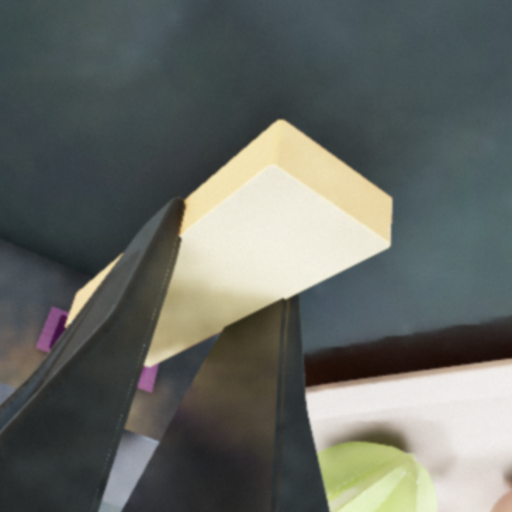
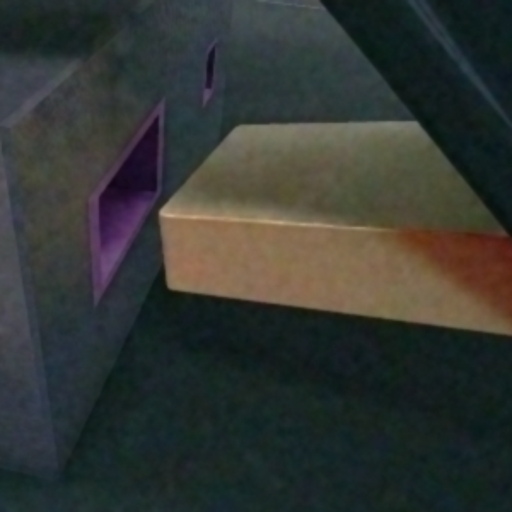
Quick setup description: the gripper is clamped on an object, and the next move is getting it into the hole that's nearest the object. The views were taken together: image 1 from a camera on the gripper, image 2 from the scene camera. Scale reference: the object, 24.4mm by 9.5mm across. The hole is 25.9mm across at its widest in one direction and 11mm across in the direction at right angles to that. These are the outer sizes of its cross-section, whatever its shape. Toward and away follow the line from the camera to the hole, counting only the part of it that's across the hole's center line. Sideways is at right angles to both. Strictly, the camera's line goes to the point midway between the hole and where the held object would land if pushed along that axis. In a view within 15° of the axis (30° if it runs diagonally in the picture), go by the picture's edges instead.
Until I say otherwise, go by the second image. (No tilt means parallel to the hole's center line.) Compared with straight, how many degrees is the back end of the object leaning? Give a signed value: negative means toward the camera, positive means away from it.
-13°
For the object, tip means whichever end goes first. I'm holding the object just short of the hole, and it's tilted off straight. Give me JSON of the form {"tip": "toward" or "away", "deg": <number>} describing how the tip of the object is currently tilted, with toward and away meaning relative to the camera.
{"tip": "away", "deg": 13}
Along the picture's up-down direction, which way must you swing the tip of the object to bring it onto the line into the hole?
Upward
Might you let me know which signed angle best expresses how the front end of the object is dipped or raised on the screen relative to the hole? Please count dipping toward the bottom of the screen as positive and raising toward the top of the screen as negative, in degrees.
+2°
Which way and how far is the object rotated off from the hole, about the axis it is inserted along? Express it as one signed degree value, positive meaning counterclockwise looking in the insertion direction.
+2°
